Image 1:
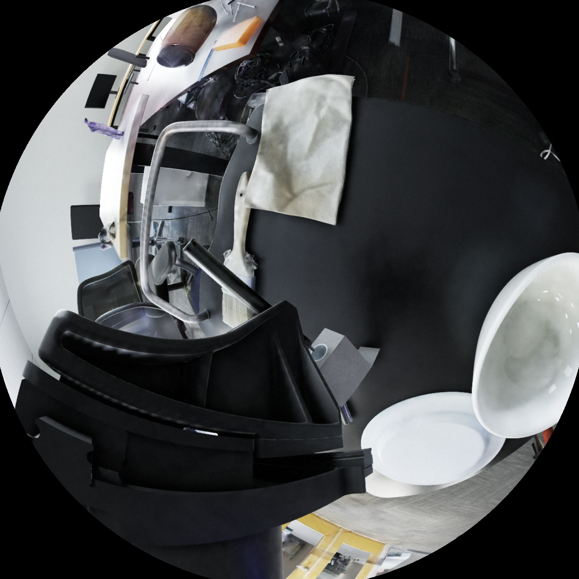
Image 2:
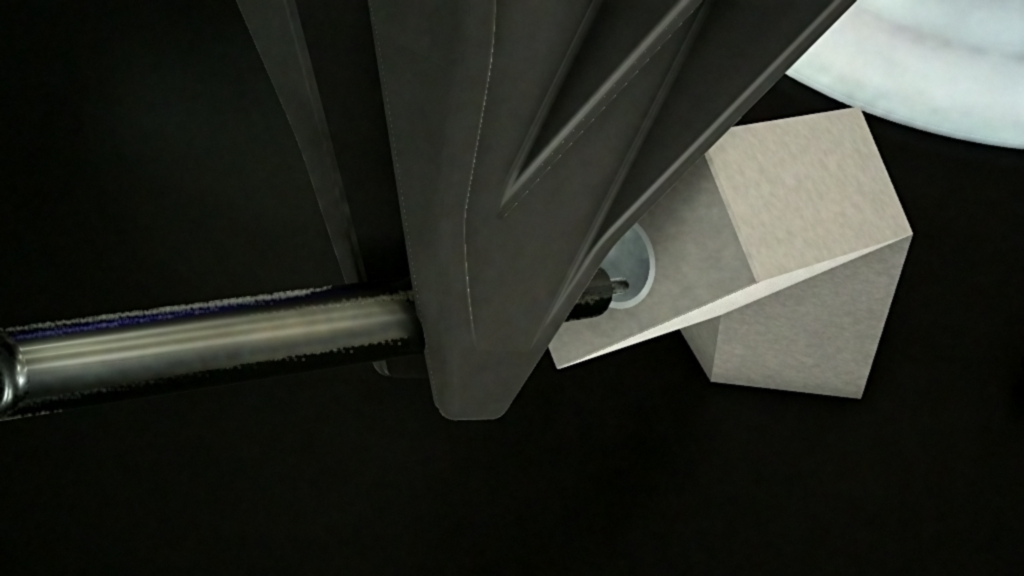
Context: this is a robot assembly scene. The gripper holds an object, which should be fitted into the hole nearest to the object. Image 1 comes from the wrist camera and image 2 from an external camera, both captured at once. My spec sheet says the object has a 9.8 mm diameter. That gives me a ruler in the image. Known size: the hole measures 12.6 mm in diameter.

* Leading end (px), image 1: (314, 350)
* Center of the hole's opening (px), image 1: (318, 352)
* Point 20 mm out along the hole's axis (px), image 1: (301, 336)
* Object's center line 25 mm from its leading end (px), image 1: (292, 333)
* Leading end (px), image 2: (625, 284)
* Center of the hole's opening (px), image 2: (615, 260)
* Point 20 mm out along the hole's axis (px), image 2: (529, 282)
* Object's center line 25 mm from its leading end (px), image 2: (522, 299)
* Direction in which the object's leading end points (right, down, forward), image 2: [0.62, -0.08, 0.78]
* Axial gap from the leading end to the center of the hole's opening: 0.3 mm
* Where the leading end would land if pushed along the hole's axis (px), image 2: (627, 284)
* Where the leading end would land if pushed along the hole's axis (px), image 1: (314, 350)
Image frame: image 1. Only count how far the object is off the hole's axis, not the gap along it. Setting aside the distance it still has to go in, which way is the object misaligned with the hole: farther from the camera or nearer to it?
Farther
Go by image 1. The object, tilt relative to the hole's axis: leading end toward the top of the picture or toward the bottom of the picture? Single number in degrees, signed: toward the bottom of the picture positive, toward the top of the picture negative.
-3
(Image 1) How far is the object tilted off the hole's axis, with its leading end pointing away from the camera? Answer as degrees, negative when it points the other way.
4
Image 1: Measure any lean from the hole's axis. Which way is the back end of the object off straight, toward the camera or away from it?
Toward the camera, by 4°.
